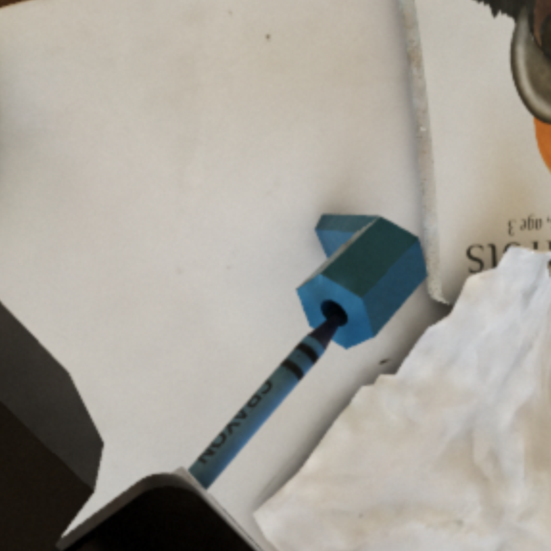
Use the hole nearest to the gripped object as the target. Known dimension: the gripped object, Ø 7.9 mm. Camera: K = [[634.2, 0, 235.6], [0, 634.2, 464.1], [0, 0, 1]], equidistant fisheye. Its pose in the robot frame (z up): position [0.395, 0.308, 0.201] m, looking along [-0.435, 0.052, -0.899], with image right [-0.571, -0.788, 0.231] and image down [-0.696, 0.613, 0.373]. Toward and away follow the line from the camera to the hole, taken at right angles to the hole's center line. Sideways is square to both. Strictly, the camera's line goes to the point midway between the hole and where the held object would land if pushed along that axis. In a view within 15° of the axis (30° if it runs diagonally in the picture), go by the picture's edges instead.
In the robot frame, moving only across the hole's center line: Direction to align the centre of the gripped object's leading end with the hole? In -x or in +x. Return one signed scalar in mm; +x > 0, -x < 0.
1.8

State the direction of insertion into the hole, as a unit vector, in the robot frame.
[-0.04, -0.89, -0.45]

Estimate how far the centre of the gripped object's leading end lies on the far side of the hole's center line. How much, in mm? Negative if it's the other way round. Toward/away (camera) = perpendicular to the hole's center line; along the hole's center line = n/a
0.2

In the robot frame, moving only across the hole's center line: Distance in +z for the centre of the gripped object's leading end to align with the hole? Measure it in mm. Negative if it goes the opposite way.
-0.6

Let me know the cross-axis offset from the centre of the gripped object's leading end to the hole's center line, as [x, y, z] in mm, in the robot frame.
[1.8, 0.2, -0.6]

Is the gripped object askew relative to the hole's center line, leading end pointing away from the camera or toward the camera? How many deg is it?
toward, 8.5°

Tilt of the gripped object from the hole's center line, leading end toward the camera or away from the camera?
toward

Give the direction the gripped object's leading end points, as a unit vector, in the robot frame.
[0.06, -0.94, -0.34]
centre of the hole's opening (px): (334, 313)
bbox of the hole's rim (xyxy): [320, 299, 347, 326]
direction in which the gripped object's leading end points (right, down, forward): [0.63, -0.74, 0.23]
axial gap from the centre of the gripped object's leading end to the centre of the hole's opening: 0.4 mm
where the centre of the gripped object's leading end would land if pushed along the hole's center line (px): (338, 317)
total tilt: 8.7°
